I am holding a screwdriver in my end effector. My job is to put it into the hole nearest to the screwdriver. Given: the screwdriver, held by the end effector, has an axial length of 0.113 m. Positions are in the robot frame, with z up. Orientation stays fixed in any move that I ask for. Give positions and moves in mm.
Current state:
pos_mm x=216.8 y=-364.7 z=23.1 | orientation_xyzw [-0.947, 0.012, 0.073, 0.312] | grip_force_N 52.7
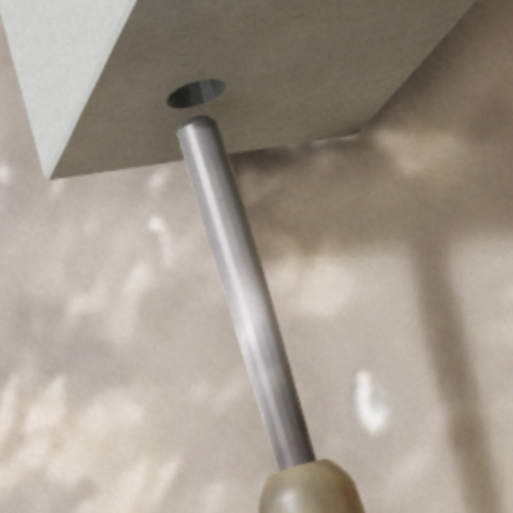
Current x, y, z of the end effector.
x=216.8 y=-364.7 z=23.1
